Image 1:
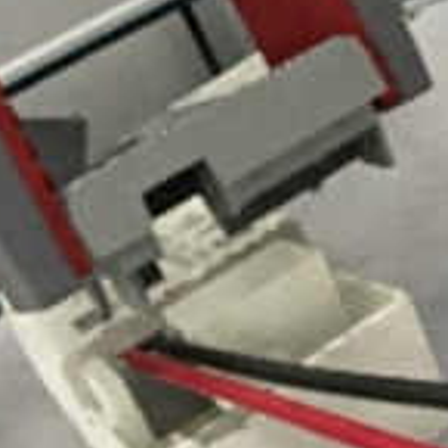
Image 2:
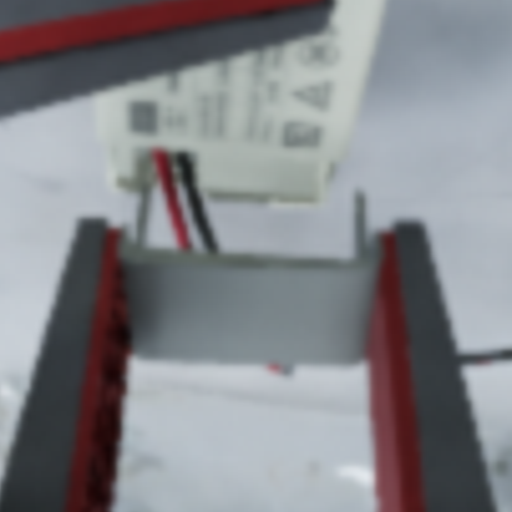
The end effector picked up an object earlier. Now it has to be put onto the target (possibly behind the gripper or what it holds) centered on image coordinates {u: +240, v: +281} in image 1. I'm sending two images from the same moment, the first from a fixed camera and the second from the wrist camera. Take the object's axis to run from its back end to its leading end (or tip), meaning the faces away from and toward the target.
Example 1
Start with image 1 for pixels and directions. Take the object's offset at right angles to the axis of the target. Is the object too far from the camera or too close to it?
Too close to the camera, by 9 mm.
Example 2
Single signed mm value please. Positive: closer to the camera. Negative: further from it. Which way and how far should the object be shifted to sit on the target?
-9
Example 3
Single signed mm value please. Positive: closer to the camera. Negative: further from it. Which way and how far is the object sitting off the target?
9
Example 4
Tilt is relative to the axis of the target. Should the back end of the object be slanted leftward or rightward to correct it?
It should be slanted rightward.
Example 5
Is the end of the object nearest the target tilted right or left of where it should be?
right
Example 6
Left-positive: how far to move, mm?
3 mm
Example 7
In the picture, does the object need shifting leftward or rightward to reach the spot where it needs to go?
It needs shifting leftward.
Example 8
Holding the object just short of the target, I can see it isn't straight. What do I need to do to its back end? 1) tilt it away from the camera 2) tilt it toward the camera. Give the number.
2
